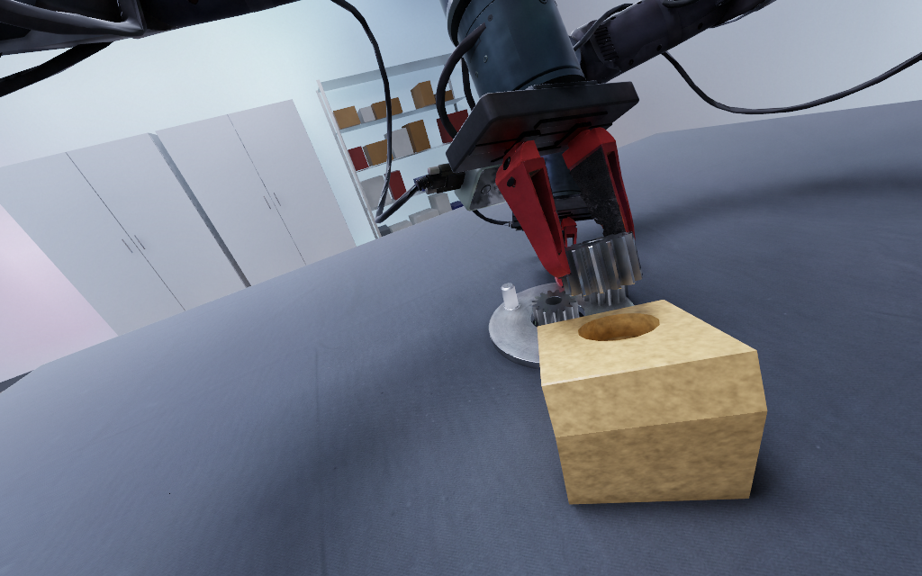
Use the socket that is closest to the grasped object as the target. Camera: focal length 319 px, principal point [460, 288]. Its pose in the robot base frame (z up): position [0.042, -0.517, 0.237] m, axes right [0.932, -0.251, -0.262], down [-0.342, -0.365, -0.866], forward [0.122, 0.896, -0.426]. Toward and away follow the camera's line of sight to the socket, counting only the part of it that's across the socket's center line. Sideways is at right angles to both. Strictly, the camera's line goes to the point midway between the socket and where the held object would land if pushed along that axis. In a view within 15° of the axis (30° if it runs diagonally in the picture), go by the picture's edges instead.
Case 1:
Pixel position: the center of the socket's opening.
[616, 326]
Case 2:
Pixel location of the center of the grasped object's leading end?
[602, 284]
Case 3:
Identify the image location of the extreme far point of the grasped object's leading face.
[600, 277]
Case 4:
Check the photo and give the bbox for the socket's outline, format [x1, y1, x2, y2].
[578, 313, 659, 341]
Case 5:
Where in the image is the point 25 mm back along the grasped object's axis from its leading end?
[591, 242]
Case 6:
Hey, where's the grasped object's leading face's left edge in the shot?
[564, 292]
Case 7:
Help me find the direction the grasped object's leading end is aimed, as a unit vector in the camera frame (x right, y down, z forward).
[0.29, 0.95, 0.12]
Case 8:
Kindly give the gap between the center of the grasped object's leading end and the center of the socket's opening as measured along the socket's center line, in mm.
26.0 mm
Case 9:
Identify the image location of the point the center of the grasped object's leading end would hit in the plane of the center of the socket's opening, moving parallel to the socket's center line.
[611, 326]
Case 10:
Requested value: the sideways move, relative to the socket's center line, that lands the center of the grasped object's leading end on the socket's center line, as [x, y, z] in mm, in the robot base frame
[1.7, -1.9, 0.5]
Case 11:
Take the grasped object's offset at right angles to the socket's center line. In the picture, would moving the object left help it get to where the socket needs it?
No
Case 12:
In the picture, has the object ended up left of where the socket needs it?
Yes
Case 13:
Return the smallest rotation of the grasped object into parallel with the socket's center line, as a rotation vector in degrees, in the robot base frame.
[0, 0, 0]
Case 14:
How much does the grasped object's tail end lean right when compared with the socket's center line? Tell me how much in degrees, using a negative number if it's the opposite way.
-1
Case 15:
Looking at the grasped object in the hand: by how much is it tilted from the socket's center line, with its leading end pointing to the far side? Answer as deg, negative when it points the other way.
0
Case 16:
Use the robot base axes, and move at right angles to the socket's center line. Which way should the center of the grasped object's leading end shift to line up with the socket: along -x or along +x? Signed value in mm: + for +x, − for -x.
1.7
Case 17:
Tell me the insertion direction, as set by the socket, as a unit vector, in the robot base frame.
[-0.05, -0.30, -0.95]
